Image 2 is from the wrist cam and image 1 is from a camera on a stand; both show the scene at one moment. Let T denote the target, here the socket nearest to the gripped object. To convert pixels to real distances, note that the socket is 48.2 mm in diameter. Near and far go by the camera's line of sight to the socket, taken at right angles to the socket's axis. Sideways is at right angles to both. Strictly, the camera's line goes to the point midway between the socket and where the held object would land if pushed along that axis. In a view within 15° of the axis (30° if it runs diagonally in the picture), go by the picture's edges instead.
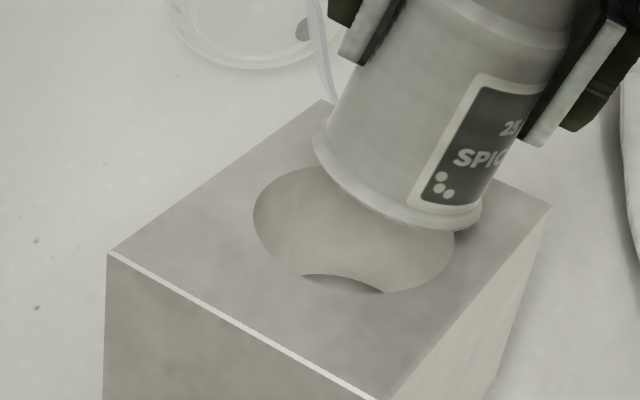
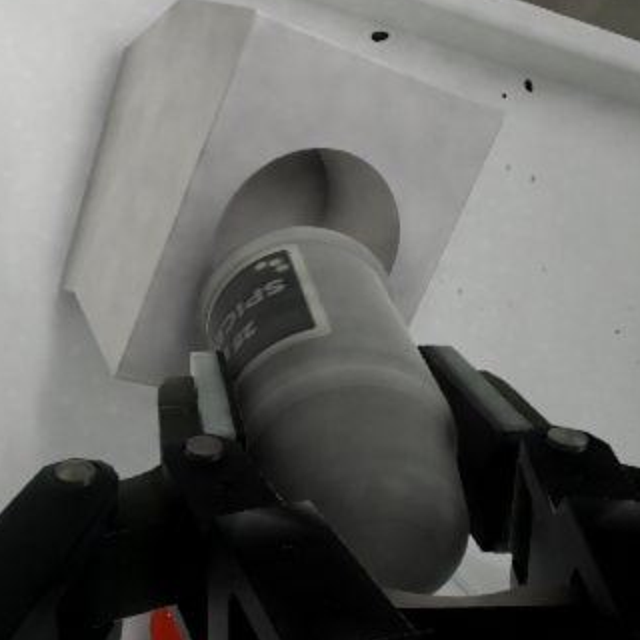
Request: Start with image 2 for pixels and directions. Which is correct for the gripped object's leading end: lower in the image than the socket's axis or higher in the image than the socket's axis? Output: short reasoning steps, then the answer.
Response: Leading end at (293, 311), socket at (308, 248)
Gap along the axis ≈ 7.6 mm
Pushed straight in, it lands at (279, 298)
Its miss has a component of 56.5 px down in the image
Scale that way ≈ 4.24 px/mm
Offset = 56.5 / 4.24 = 13.3 mm
Answer: lower

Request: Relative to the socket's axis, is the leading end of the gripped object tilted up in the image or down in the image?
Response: up

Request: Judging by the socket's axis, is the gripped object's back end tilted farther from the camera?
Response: no
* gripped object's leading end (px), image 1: (394, 176)
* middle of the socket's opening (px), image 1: (354, 224)
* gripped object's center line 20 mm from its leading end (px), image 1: (431, 109)
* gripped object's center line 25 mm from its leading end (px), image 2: (315, 375)
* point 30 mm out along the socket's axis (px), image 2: (373, 297)
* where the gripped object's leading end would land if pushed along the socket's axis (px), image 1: (388, 201)

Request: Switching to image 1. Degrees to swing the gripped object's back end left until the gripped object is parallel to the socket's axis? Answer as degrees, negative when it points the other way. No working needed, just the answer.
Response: 14

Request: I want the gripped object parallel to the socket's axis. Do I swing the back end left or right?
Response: left
